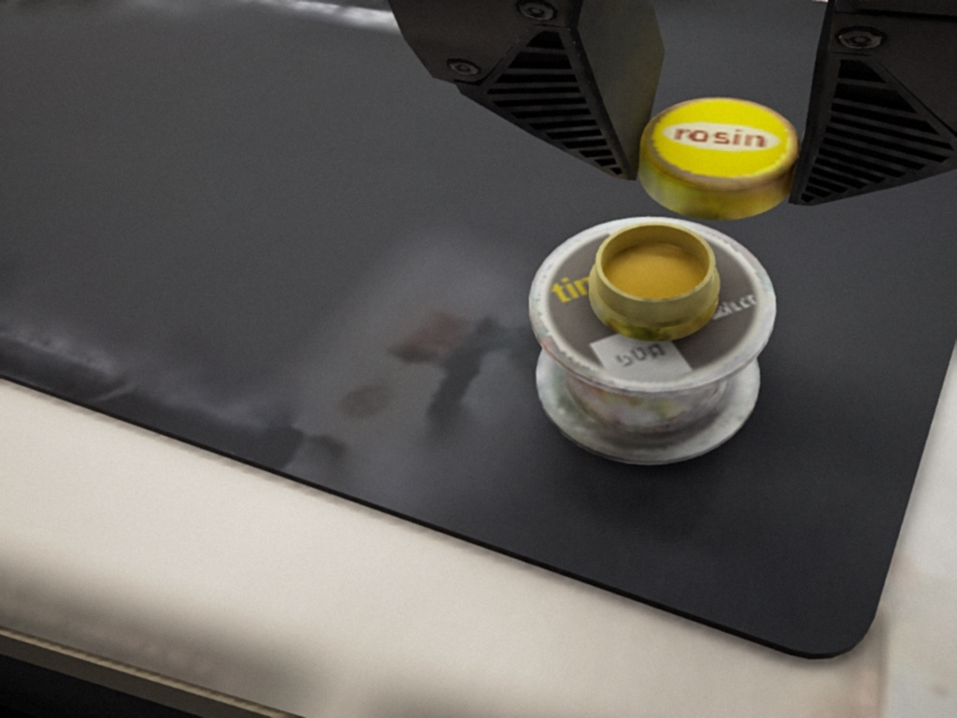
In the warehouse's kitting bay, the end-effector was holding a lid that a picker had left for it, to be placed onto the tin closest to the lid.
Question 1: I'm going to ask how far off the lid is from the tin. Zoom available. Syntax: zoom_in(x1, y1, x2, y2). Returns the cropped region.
zoom_in(480, 0, 890, 410)
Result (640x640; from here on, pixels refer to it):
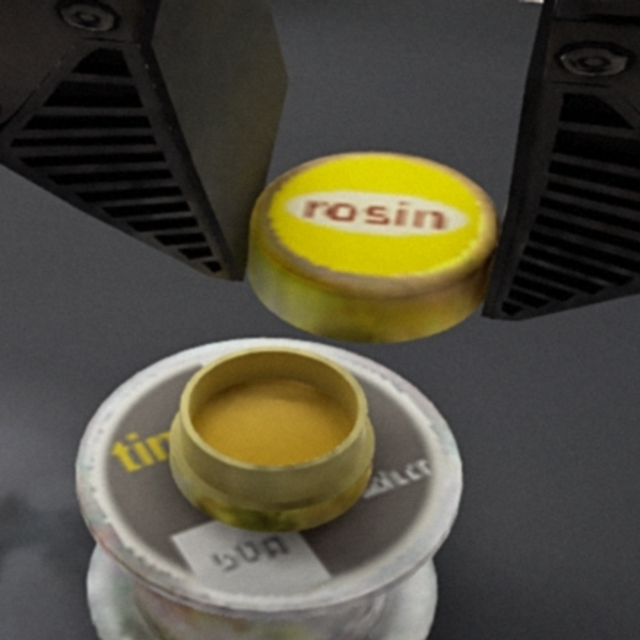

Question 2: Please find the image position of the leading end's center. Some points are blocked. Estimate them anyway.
(367, 267)

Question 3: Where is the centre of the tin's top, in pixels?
(272, 405)

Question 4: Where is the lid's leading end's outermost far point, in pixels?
(371, 199)

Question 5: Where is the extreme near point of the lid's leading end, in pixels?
(363, 343)

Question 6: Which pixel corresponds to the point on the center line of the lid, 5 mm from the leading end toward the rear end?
(371, 234)

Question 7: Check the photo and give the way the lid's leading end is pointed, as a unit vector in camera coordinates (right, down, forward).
[0.10, 0.66, 0.74]

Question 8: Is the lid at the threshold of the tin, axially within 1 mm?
no

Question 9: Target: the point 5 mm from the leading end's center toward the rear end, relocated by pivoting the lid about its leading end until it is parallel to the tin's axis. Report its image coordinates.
(371, 234)

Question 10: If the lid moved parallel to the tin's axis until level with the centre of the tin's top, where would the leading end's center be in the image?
(349, 423)

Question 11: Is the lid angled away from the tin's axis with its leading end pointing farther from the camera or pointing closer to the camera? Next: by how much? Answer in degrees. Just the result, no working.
1 degree closer

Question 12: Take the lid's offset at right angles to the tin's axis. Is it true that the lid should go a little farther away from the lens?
Yes

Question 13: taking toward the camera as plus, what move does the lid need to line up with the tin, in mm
-3 mm
